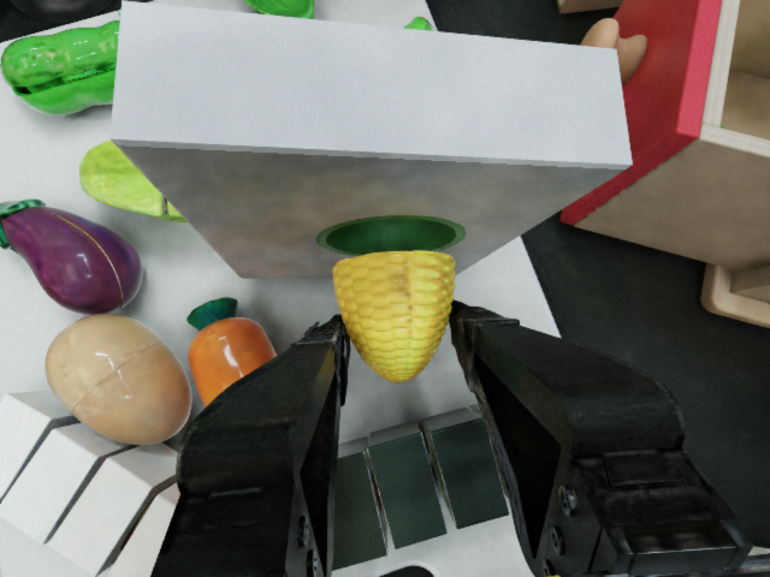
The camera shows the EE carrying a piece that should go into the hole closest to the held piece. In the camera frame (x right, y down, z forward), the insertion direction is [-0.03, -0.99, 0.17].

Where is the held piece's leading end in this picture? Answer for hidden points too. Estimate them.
(393, 265)
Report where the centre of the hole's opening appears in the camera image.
(391, 239)
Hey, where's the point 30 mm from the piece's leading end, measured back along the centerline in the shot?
(398, 356)
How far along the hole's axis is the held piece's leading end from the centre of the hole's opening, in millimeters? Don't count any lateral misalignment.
7.3 mm
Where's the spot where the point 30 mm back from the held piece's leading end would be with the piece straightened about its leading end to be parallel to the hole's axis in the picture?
(396, 356)
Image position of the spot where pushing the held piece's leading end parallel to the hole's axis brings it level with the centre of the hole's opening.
(392, 244)
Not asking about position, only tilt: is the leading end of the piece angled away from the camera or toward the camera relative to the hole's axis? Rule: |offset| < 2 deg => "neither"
neither
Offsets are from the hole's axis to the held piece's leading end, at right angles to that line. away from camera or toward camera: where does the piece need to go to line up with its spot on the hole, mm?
toward camera, 5.4 mm
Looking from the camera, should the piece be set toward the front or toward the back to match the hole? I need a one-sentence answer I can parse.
It should be set toward the front.
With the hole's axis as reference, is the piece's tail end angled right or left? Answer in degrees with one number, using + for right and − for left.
1.1
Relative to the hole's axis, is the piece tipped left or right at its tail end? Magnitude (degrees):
Right, 1.1 deg
